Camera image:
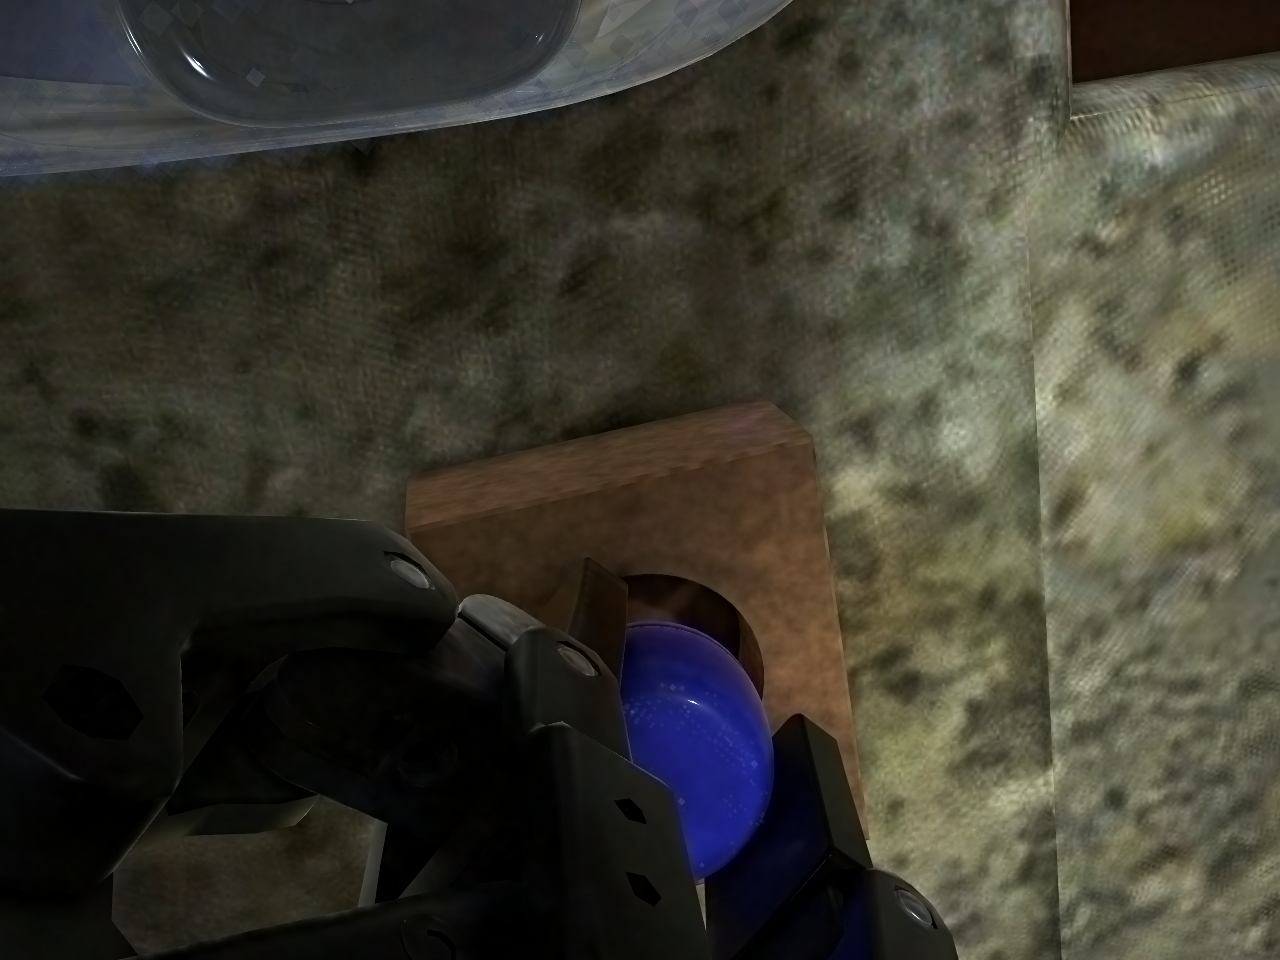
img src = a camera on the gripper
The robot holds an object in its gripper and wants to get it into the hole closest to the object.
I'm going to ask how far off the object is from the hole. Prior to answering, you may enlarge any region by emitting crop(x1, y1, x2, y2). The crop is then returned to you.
crop(420, 450, 900, 930)
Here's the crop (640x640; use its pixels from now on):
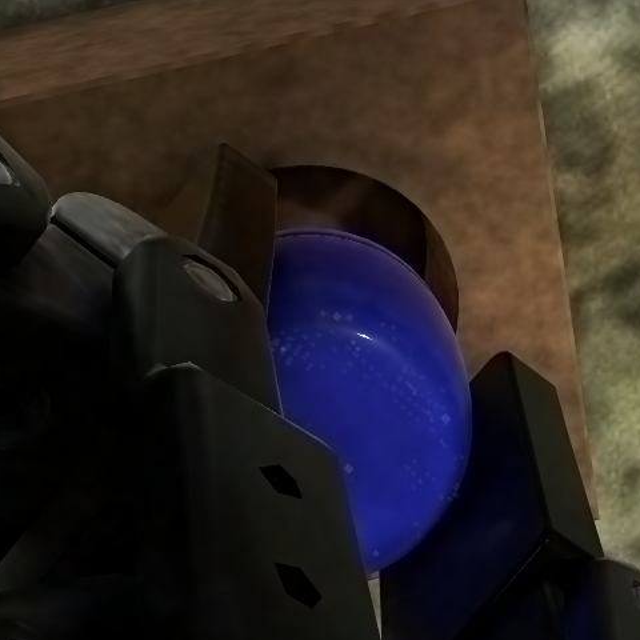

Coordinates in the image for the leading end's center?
(309,354)

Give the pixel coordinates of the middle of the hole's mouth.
(296,323)

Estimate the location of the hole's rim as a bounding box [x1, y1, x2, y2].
[129, 165, 458, 469]

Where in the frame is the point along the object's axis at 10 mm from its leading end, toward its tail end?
(309,394)

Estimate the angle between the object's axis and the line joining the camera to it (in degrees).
23°

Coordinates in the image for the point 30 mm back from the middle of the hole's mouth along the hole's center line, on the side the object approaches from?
(353,471)

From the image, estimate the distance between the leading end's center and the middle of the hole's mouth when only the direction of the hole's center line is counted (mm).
7.4 mm

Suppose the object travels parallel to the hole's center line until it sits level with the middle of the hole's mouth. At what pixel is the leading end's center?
(297,322)

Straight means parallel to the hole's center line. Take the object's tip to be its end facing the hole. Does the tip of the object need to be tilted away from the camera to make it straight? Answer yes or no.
no

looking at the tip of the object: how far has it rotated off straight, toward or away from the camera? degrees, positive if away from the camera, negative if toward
+8°

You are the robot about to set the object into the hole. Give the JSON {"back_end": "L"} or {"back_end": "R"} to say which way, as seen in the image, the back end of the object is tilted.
{"back_end": "L"}
